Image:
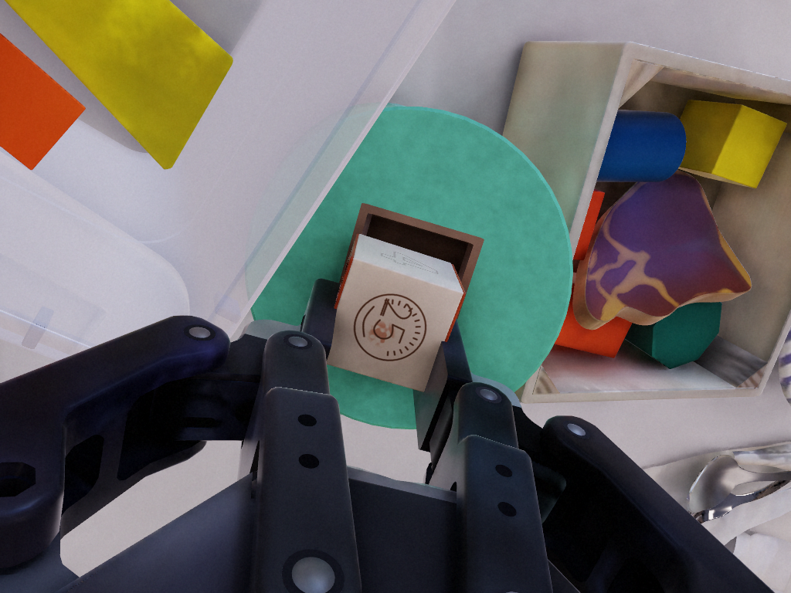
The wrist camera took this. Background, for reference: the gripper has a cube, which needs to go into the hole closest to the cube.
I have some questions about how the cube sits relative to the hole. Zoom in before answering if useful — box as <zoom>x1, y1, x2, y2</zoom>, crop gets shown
<zoom>270, 120, 600, 450</zoom>
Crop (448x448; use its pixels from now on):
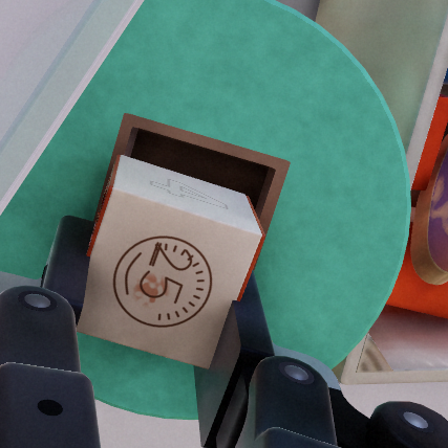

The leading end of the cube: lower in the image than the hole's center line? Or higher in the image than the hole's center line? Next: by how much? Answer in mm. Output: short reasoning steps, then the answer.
Leading end at x=162, y=234, hole at x=183, y=215
Gap along the axis ≈ 2.4 mm
Pushed straight in, it lands at x=163, y=232
Its miss has a component of 17.7 px toward the bottom of the picture
Scale that way ≈ 4.47 px/mm
Offset = 17.7 / 4.47 = 4.0 mm
Final answer: lower, 4.0 mm

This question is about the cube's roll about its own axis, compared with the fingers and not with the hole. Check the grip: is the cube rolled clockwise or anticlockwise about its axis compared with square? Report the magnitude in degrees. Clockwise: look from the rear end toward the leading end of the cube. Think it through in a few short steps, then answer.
Across its leading end, its midline runs from x=96, y=214 to x=226, y=254
Square in the fingers, that would run from x=96, y=215 to x=226, y=253
So it's rolled about 1° clockwise
Final answer: clockwise, 1°

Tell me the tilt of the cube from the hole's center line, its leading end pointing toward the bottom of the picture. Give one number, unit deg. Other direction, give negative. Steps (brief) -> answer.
Leading end at x=162, y=234
20 mm back along its center line: x=164, y=265
If it were straight, that would be at x=153, y=257
The difference has a component of 8.0 px toward the bottom of the picture
At about 5.02 px/mm, that's 8.0 / 5.02 = 1.6 mm
Its rear end leans asin(1.6 / 20) = 5° that way, so its leading end points toward the top of the picture
Final answer: -5

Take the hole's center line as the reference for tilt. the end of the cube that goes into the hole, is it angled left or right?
left

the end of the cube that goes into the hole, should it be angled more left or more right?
right

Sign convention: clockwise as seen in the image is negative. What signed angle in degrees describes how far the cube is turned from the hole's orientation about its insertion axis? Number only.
-3

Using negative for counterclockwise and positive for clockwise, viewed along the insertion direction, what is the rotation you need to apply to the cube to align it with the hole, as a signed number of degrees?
-3°

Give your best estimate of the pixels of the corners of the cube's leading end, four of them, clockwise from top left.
x=116, y=152, x=248, y=195, x=204, y=312, x=77, y=274

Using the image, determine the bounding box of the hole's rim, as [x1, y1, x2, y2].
[94, 125, 276, 301]

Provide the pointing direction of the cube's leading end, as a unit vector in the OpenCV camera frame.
[-0.03, -0.30, 0.95]

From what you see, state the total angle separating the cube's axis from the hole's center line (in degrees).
7°
